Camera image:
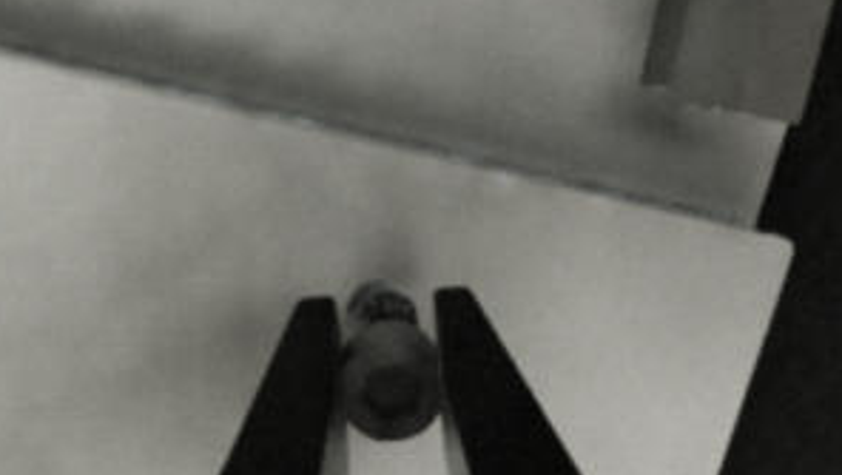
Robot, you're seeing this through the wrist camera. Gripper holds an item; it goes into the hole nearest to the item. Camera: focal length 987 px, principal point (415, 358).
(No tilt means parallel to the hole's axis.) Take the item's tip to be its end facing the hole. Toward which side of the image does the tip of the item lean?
Right

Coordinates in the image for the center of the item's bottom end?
(389, 317)

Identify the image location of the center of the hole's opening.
(377, 310)

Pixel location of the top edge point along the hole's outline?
(376, 279)

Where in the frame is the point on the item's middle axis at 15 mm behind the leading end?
(390, 353)

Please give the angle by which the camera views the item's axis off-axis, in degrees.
18

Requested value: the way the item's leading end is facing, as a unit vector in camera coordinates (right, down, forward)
[-0.03, -0.34, 0.94]

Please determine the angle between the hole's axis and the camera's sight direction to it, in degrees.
28

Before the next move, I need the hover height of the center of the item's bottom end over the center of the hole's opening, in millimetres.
3

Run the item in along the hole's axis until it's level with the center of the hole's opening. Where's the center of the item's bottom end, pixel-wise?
(379, 310)

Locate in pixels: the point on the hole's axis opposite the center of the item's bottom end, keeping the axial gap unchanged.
(386, 317)
